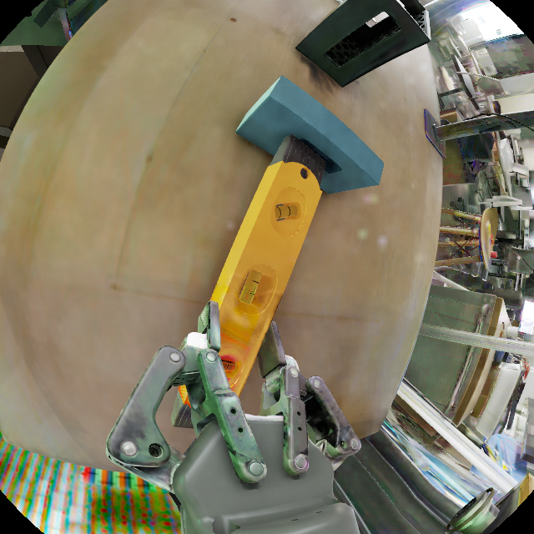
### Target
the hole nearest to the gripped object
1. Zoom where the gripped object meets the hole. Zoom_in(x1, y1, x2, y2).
zoom_in(180, 110, 420, 350)
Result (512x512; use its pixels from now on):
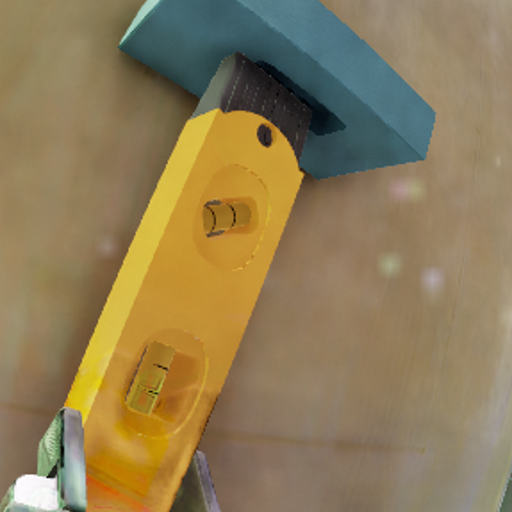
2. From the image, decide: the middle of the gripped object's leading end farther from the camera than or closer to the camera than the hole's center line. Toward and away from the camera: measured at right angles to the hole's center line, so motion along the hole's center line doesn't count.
closer
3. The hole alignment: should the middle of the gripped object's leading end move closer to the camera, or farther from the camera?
farther
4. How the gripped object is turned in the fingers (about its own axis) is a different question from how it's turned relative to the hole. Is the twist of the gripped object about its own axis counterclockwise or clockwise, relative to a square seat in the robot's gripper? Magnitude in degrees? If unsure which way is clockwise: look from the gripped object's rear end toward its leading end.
5° clockwise
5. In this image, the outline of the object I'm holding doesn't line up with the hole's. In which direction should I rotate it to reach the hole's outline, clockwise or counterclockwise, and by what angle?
Counterclockwise, 4°.
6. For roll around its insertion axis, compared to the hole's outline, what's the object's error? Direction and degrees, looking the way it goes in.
Clockwise 4°
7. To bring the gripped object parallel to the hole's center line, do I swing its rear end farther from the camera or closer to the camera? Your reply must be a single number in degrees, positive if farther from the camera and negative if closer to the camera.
0
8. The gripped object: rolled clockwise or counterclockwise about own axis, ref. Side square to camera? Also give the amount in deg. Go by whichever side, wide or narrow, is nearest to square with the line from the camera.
29° clockwise
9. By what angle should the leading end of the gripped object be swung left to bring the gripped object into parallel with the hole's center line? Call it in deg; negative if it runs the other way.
0
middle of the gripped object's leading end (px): [270, 84]
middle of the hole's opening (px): [293, 100]
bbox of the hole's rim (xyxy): [234, 58, 349, 136]
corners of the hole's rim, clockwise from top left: [234, 74], [262, 58], [349, 127], [318, 136]
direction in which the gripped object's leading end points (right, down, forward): [0.37, -0.92, 0.08]
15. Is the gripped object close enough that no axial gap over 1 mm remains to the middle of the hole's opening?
yes
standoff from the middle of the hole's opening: 0 mm
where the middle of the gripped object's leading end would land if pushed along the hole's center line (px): [270, 83]
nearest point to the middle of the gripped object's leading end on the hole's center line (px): [293, 100]
